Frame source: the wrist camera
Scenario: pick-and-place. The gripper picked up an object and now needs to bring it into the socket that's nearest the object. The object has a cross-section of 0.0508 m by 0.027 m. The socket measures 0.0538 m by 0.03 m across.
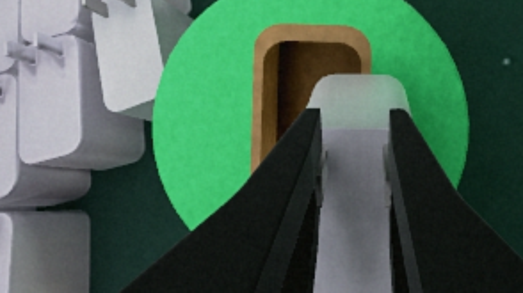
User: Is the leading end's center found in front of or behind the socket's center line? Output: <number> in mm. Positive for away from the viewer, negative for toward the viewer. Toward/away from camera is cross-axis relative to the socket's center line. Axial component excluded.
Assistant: 4.0

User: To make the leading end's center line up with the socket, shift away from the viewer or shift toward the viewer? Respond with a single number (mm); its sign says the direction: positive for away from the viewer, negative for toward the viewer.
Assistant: -4.0

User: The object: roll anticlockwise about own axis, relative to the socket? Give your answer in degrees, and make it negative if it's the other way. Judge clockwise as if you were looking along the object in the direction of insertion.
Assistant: 1

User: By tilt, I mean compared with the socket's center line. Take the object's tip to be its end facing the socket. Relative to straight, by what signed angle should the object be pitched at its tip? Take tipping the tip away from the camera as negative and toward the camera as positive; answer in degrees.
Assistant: -2°

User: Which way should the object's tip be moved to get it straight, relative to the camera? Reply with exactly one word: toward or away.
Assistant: away

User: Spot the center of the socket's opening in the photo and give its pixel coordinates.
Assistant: (310, 129)

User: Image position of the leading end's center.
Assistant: (358, 160)

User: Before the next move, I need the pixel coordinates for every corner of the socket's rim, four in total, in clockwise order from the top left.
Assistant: (263, 40), (362, 43), (356, 218), (258, 215)

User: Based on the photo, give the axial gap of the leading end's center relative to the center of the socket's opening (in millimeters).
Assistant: 8.7

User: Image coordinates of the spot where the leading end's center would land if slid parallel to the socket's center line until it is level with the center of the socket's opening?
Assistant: (359, 151)
